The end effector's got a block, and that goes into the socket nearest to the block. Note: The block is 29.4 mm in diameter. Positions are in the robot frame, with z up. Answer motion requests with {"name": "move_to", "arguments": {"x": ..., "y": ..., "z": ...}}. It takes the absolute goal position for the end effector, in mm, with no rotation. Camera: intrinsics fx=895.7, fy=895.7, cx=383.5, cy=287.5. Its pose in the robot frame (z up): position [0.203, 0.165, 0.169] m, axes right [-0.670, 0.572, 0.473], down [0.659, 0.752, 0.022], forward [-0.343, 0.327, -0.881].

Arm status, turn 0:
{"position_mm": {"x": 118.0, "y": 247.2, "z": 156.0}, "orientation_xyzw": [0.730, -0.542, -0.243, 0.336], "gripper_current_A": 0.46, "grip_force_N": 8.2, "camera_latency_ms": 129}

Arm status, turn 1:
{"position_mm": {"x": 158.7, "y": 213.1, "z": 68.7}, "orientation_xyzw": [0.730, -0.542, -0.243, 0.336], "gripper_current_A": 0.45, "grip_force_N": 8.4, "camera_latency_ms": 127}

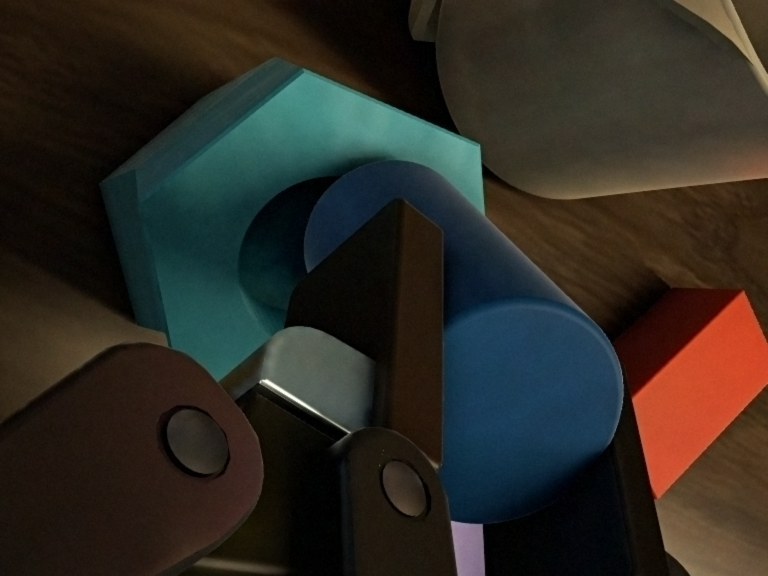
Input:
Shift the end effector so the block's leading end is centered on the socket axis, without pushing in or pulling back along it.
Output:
{"name": "move_to", "arguments": {"x": 168.7, "y": 211.5, "z": 65.3}}

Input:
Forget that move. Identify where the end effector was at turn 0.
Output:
{"x": 118.0, "y": 247.2, "z": 156.0}

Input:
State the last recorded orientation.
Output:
[0.730, -0.542, -0.243, 0.336]

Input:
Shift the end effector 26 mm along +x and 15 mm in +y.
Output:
{"name": "move_to", "arguments": {"x": 184.7, "y": 228.1, "z": 68.7}}
